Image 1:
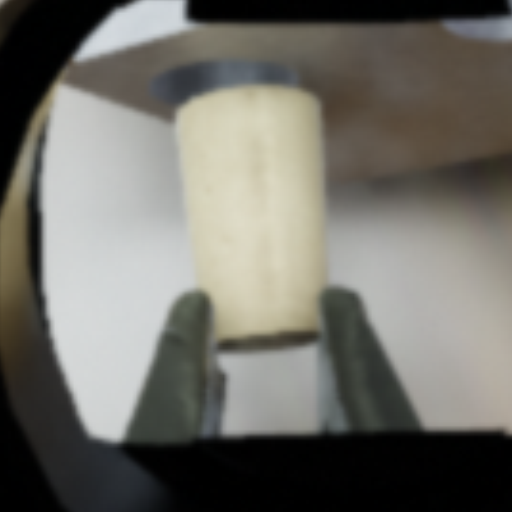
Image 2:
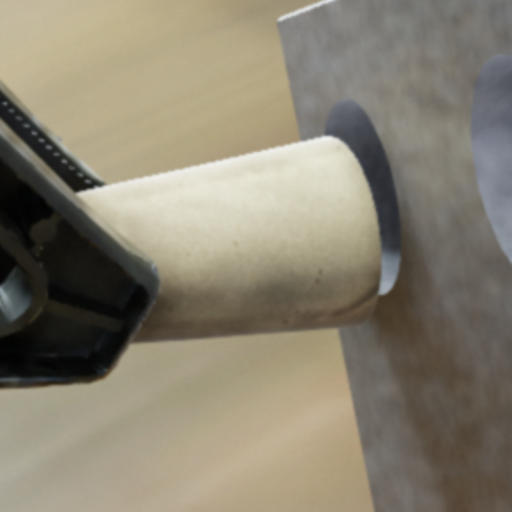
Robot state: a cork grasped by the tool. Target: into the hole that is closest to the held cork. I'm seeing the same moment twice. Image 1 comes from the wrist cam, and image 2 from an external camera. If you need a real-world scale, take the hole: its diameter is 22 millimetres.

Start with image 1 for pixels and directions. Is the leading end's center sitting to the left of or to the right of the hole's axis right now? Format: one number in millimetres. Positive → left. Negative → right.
-3.4

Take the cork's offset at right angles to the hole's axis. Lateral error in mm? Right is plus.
3.4 mm

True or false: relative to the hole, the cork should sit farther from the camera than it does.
False

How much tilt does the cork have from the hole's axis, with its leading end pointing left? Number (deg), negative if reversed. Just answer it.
1

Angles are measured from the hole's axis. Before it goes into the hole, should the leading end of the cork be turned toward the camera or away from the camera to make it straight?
toward

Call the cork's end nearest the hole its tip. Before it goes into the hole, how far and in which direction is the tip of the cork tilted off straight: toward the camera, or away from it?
4° away from the camera
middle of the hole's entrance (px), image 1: (223,85)
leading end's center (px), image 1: (248,111)
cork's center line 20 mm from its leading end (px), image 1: (260,257)
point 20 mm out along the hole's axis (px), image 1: (230,231)
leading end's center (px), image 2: (343,231)
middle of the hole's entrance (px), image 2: (361,196)
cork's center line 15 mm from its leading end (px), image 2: (215,250)
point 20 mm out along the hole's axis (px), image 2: (190,230)
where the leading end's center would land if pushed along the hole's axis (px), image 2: (373,225)
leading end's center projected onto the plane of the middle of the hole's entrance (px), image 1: (246,88)
